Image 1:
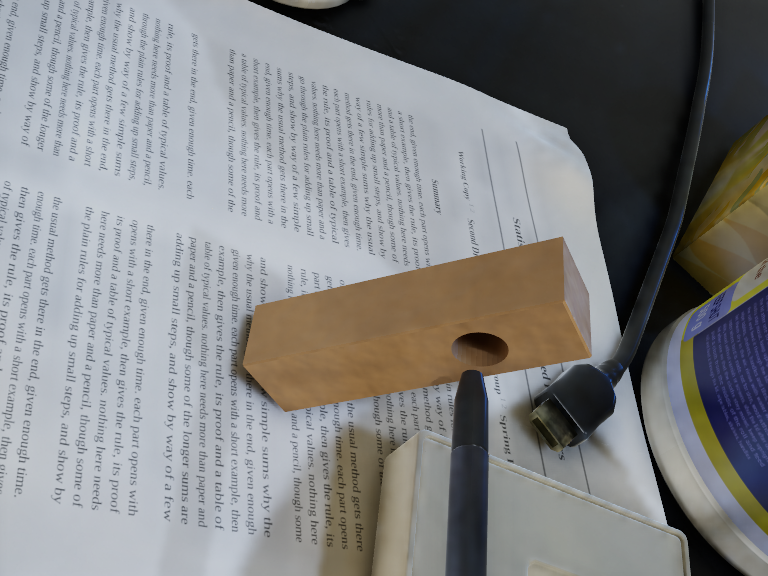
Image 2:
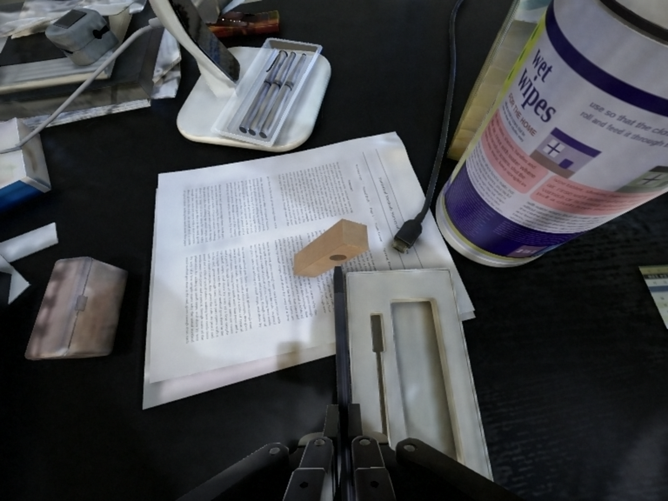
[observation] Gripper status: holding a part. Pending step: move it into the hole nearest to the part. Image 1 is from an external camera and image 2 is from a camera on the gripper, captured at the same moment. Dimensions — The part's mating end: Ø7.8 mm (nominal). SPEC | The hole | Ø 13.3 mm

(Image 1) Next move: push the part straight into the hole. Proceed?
Yes. It's lined up and straight, so guide it straight in.
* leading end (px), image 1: [472, 372]
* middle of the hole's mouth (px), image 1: [479, 349]
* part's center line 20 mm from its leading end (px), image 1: [469, 447]
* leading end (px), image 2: [337, 265]
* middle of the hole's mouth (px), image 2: [338, 257]
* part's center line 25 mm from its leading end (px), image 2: [339, 298]
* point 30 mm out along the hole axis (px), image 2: [339, 297]
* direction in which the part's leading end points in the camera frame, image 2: [-0.04, -0.93, 0.37]
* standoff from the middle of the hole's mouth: 5.5 mm
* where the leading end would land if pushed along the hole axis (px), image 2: [337, 258]
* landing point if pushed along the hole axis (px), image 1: [473, 353]
